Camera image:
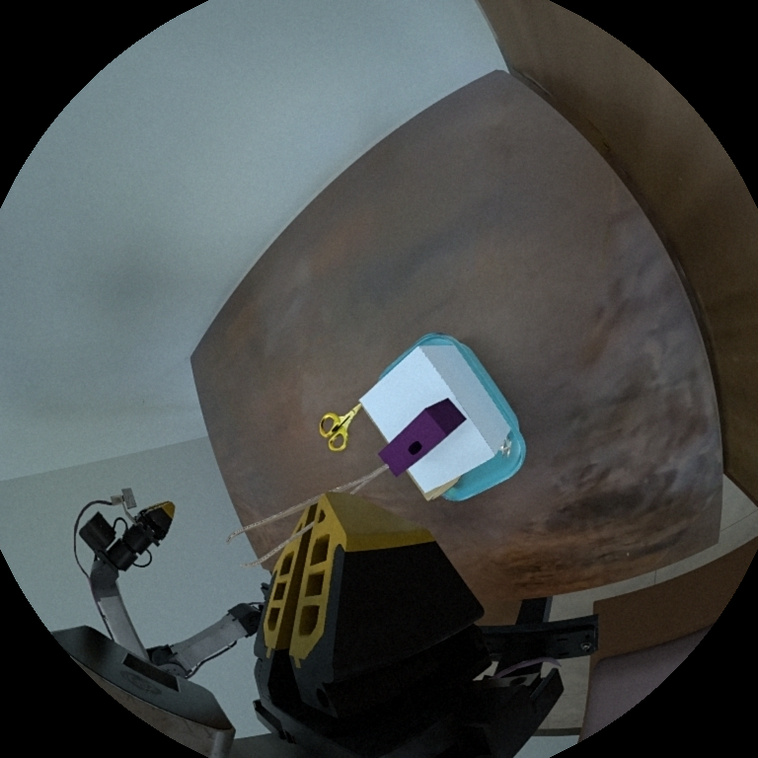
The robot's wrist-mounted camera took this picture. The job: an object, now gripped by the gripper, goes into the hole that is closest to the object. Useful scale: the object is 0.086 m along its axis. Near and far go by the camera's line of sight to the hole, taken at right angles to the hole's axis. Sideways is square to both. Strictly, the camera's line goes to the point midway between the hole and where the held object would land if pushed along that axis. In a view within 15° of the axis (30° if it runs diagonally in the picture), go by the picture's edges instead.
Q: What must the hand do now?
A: Move the object 0.38 cm toward the camera. Then guide it straight in.
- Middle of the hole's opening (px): (415, 448)
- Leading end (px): (386, 466)
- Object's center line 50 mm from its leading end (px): (314, 510)
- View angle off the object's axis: 40.9°
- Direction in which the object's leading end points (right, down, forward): [0.57, -0.12, 0.82]
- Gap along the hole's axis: 2.55 cm
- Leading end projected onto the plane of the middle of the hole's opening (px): (410, 451)
